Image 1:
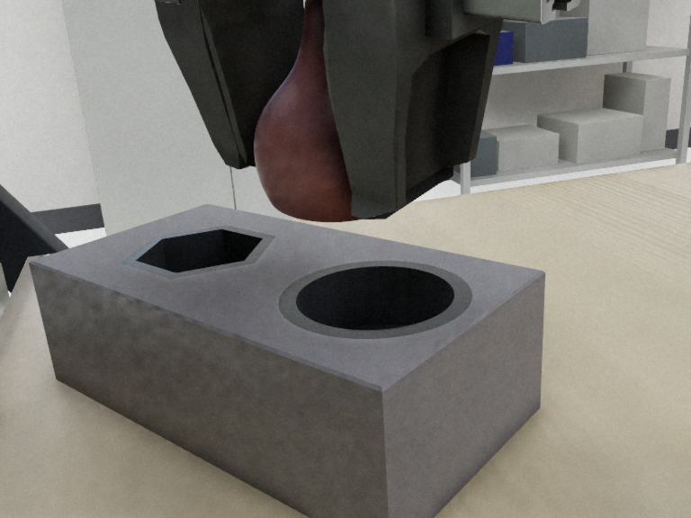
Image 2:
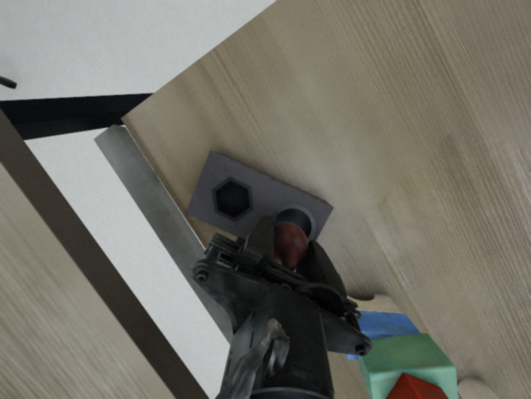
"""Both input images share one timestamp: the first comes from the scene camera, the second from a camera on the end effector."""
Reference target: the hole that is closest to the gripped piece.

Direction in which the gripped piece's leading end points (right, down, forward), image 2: [0.02, -0.30, 0.95]
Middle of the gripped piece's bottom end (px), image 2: [285, 238]
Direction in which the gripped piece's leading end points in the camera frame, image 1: [0.04, 0.87, 0.49]
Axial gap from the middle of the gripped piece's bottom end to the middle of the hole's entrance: 23.6 mm
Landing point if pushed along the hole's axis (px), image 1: [344, 296]
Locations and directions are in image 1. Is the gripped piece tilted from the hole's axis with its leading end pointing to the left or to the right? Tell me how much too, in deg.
1 degree left
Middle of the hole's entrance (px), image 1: [374, 294]
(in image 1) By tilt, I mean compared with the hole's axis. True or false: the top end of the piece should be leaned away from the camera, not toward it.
True
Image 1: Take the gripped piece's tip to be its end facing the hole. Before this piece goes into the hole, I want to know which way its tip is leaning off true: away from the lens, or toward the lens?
Away from the lens
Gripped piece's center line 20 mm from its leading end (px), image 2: [287, 251]
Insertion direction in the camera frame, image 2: [0.08, -0.16, 0.98]
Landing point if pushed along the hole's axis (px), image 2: [284, 229]
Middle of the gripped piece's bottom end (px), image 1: [336, 192]
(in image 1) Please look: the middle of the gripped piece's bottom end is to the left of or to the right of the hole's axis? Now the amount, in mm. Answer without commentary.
6.7 mm left
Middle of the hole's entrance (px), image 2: [292, 227]
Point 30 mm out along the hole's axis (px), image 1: [367, 160]
